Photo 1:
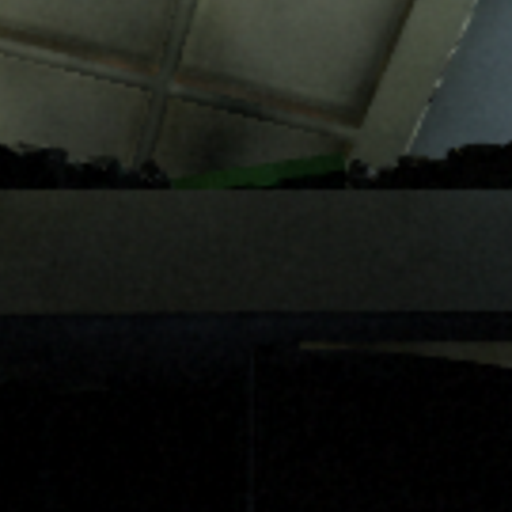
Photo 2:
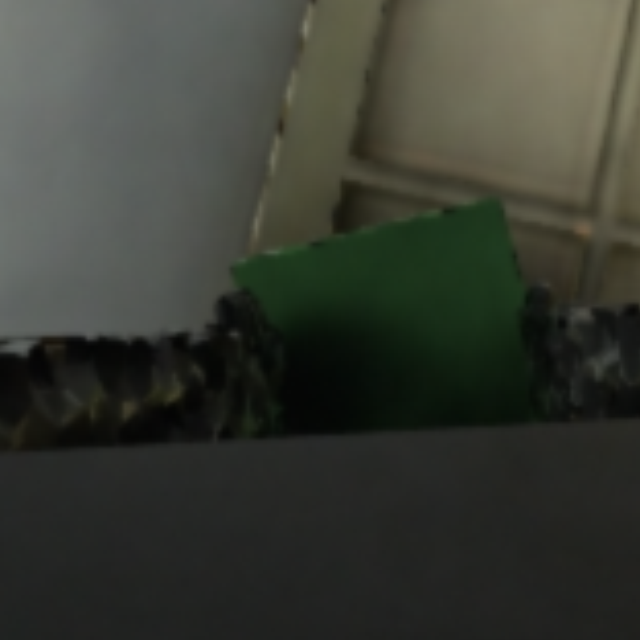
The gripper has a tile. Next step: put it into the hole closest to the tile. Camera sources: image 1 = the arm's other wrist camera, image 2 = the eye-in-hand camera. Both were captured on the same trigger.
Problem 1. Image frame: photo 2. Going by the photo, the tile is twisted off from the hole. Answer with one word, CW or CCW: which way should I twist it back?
CW

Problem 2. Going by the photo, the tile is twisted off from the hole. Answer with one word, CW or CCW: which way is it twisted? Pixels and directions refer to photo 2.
CCW

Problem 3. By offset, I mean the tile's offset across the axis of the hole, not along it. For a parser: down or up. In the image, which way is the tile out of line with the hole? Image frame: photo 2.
down

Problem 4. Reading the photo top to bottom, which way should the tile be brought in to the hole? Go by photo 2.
Toward the top

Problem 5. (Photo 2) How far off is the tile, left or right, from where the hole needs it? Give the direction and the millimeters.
3.5 mm left

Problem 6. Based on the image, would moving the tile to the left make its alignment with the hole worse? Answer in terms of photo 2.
Yes

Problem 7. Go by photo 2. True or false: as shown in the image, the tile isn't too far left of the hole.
False
